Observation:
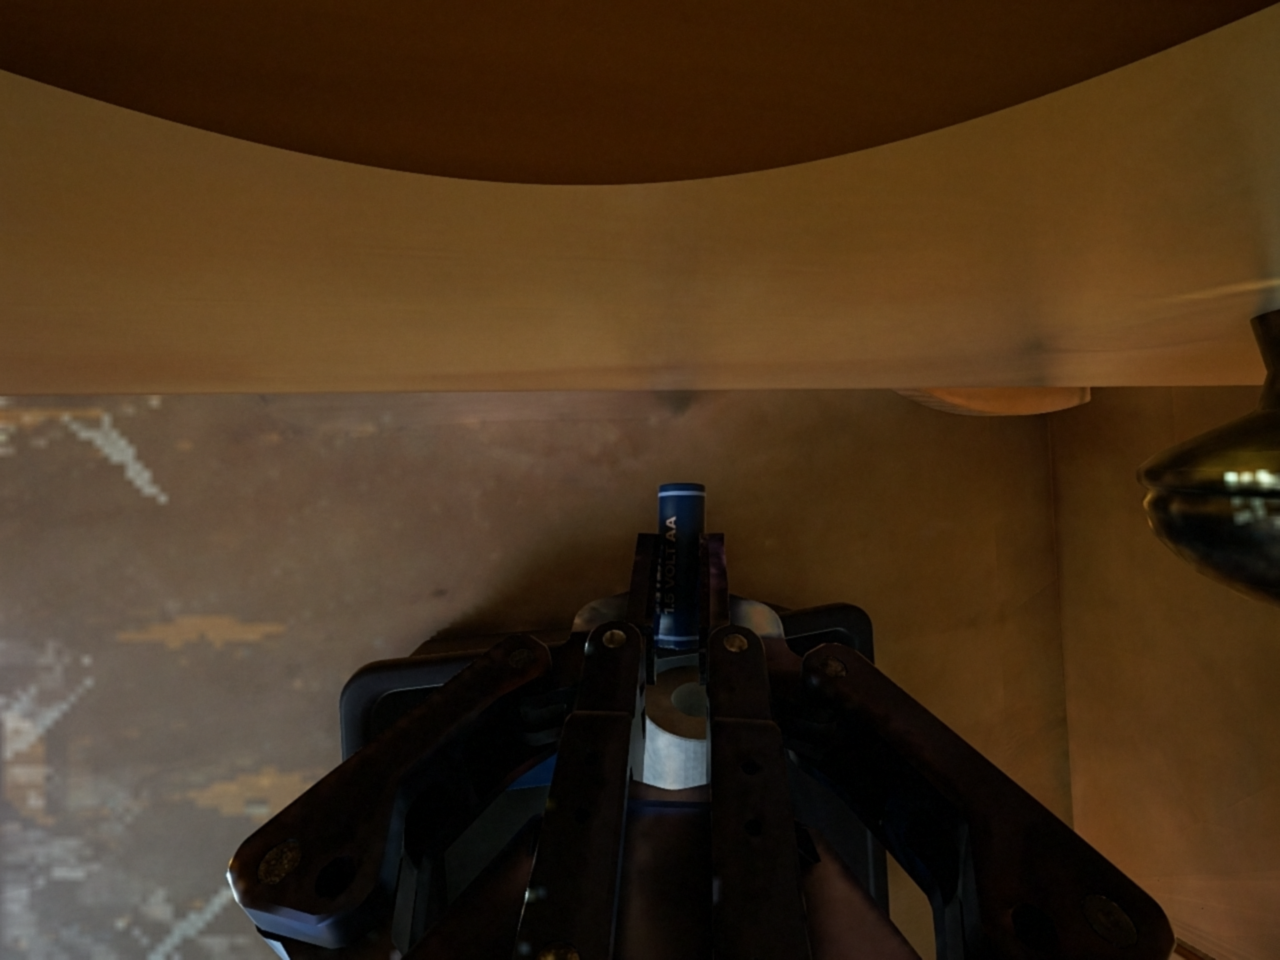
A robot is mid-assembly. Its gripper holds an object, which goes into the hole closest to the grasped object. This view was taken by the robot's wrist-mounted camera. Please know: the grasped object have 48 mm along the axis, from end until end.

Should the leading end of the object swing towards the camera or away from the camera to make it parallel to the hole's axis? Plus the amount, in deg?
Away, 20°
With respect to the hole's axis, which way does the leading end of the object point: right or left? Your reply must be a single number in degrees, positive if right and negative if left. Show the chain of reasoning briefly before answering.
Leading end at (678, 647)
30 mm back along its center line: (679, 545)
If it were straight, that would be at (680, 553)
The difference has a component of 1.2 px left
At about 3.47 px/mm, that's 1.2 / 3.47 = 0.3 mm
Its back end leans asin(0.3 / 30) = 1° that way, so its leading end points right
=> 1
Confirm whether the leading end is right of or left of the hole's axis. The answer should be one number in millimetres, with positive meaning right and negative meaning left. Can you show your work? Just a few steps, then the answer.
Leading end at (678, 647), hole at (696, 698)
Gap along the axis ≈ 17.2 mm
Pushed straight in, it lands at (678, 697)
Its miss has a component of 18.9 px left
Scale that way ≈ 3.33 px/mm
Offset = 18.9 / 3.33 = 5.7 mm
=> -5.7
